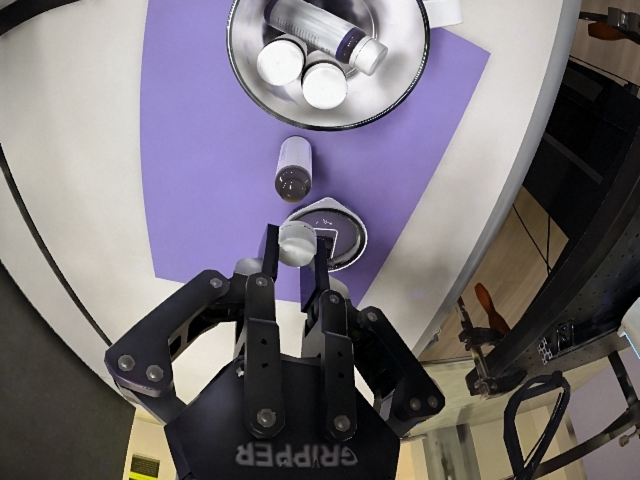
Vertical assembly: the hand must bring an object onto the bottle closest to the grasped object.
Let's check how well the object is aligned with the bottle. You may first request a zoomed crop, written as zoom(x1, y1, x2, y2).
zoom(240, 150, 370, 280)
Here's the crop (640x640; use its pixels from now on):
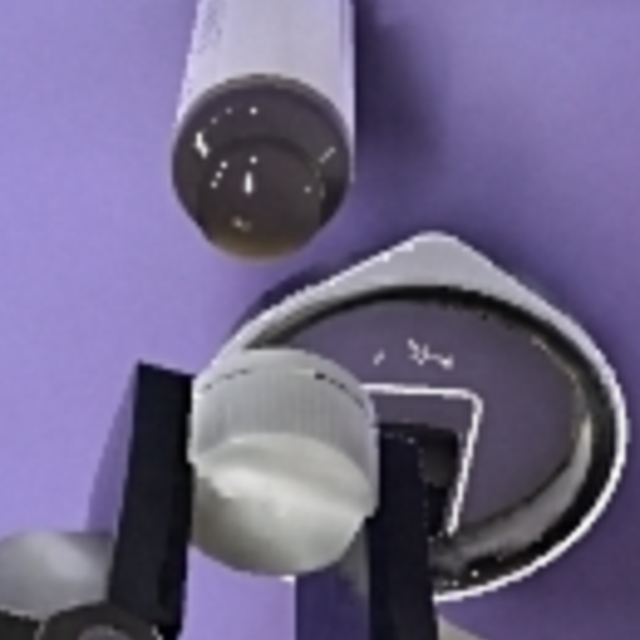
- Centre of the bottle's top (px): (258, 210)
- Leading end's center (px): (276, 422)
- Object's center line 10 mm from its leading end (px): (274, 486)
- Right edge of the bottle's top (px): (322, 214)
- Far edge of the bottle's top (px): (255, 263)
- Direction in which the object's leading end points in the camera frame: [-0.04, -0.68, 0.73]
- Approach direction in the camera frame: [-0.03, -0.66, 0.75]
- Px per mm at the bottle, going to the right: 8.0
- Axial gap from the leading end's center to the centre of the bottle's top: 35.1 mm
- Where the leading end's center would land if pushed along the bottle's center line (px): (284, 242)
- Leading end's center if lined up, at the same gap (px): (246, 388)
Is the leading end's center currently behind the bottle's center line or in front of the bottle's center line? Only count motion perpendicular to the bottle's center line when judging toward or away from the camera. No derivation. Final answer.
Behind
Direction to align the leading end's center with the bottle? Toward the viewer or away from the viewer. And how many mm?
4.5 mm toward
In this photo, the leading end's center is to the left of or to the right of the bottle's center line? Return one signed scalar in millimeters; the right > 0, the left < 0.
+3.5
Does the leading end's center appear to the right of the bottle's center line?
Yes
